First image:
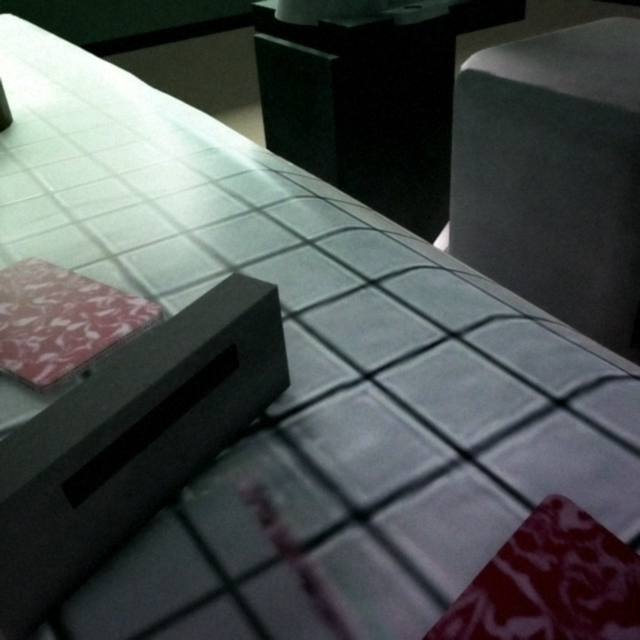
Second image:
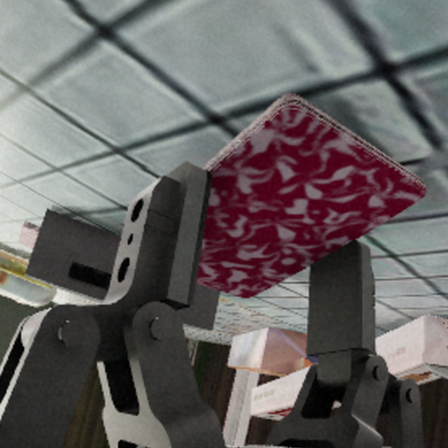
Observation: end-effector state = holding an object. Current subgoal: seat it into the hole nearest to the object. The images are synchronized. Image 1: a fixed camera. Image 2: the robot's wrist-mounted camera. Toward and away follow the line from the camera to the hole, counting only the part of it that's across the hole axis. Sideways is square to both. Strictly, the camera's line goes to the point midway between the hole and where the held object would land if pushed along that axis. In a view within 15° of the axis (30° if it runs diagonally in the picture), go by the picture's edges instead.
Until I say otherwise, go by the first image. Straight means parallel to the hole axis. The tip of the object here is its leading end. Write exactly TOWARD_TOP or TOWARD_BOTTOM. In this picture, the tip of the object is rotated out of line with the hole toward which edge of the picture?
TOWARD_TOP
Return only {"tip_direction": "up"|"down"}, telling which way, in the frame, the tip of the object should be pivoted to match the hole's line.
{"tip_direction": "down"}
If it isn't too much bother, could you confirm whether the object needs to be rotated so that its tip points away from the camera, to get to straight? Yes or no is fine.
Yes
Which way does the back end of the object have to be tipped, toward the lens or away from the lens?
Toward the lens
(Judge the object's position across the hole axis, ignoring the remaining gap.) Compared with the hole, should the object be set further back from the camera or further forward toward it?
Further back
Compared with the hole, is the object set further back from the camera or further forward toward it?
Further forward
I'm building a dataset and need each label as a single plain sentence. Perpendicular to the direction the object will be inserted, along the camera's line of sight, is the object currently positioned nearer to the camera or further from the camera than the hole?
It is positioned nearer to the camera.
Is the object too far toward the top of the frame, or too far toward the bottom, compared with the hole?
Too far toward the bottom
